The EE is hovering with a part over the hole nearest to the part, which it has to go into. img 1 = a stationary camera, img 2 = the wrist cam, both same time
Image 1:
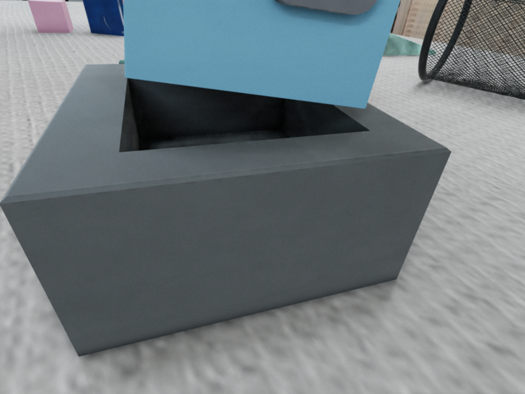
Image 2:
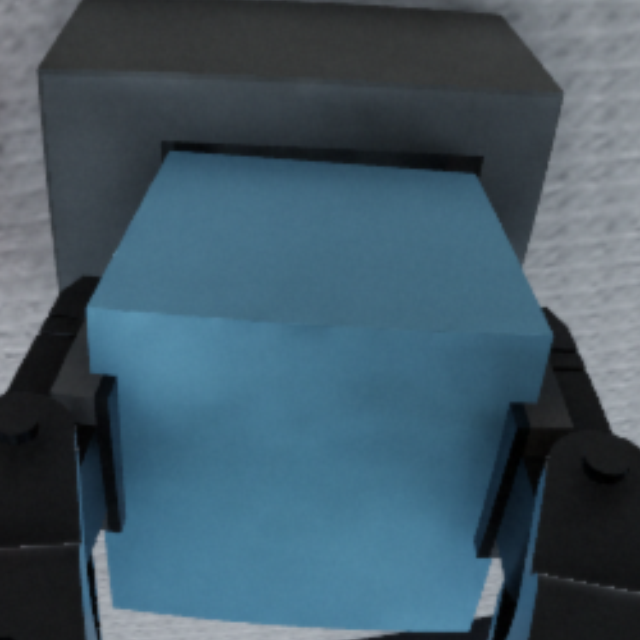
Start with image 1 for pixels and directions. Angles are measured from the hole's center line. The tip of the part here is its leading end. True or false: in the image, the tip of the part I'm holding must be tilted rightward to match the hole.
True
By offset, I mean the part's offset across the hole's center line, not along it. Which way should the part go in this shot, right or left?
It should go left.
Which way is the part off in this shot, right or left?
It's off to the right.
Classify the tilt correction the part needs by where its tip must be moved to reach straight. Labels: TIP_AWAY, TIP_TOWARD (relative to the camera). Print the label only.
TIP_AWAY
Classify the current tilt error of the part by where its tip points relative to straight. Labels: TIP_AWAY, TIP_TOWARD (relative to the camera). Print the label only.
TIP_TOWARD
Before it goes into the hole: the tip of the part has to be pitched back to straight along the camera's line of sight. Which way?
Away from the lens
